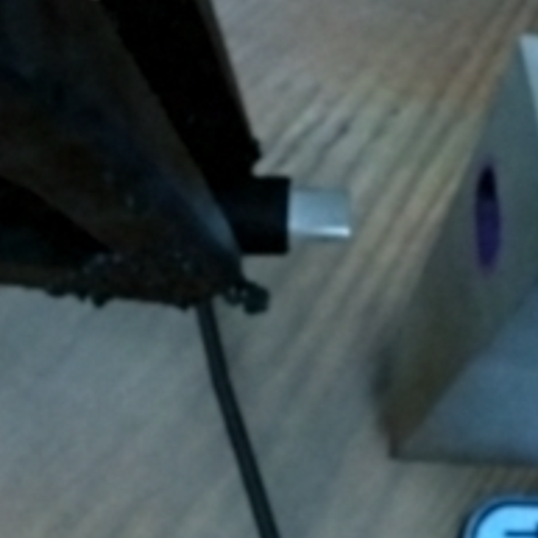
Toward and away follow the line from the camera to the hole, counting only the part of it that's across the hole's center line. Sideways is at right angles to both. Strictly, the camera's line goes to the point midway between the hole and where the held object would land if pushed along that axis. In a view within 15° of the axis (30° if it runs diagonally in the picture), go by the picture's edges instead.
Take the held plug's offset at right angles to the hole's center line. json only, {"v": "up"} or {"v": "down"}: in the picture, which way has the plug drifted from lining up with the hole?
{"v": "down"}

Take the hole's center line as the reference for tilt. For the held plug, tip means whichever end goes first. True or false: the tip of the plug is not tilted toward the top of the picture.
False

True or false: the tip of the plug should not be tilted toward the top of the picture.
True

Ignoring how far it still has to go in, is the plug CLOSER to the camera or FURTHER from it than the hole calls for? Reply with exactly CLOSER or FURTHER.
FURTHER

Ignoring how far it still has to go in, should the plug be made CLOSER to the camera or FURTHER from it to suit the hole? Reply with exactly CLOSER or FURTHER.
CLOSER

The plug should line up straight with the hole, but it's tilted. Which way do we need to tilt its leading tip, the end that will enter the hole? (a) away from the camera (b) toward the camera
a

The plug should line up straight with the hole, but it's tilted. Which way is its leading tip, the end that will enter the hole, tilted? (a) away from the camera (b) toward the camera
b
